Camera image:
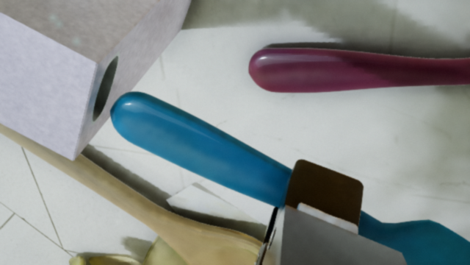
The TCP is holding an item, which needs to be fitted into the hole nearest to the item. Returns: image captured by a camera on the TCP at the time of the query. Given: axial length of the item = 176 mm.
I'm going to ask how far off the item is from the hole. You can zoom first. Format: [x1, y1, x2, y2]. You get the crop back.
[20, 0, 280, 260]
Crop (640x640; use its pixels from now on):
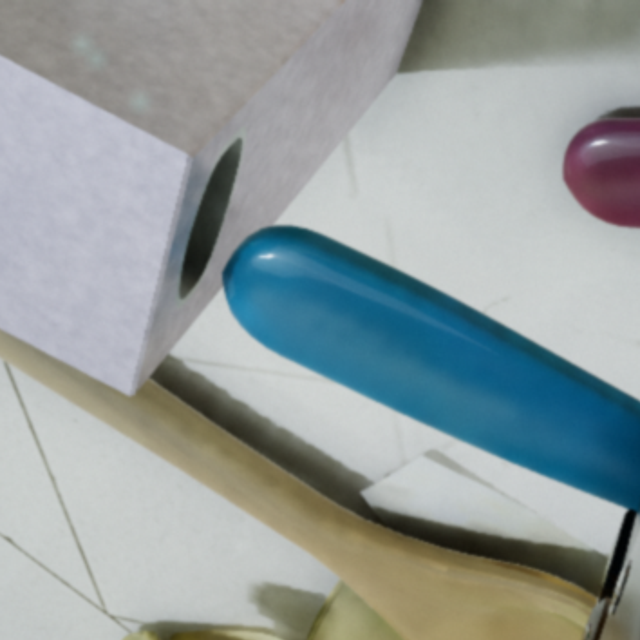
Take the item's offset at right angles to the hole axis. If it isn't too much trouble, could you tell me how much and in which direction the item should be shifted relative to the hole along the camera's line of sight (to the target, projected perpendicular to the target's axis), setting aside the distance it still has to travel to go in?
7 mm toward the camera
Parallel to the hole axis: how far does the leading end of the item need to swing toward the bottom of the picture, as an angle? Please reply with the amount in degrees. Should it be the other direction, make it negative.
-1.1
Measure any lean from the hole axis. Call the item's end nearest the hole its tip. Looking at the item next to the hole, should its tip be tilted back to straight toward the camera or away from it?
Its tip should be tilted back toward the camera.
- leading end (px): (228, 264)
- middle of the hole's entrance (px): (208, 223)
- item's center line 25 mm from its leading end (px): (391, 346)
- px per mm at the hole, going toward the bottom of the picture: 7.6
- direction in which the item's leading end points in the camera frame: [-0.89, -0.45, 0.04]
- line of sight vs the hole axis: 76.8°
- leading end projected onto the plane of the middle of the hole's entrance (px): (206, 252)
